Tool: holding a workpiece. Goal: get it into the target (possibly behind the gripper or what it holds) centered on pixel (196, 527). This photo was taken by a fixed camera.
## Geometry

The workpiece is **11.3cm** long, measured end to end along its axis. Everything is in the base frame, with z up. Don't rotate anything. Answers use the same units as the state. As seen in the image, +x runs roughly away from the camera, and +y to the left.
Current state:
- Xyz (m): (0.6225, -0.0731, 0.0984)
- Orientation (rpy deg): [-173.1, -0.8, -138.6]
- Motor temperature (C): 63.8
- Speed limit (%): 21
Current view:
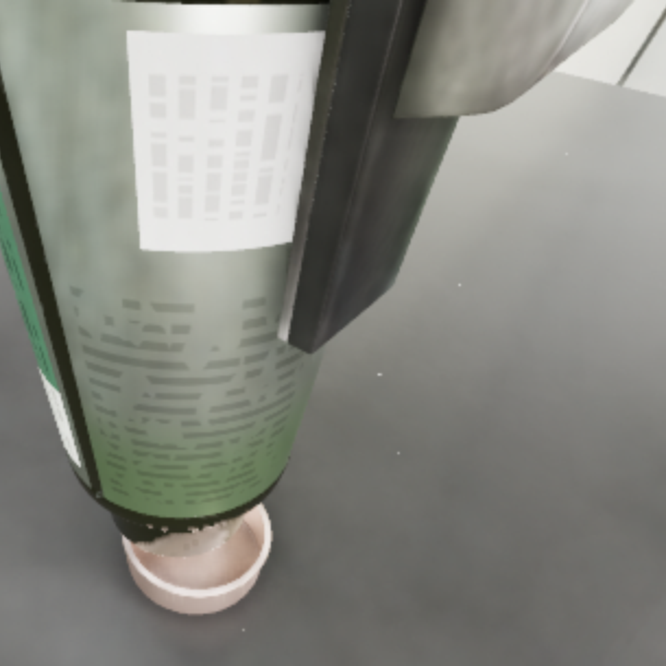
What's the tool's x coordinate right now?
0.6225
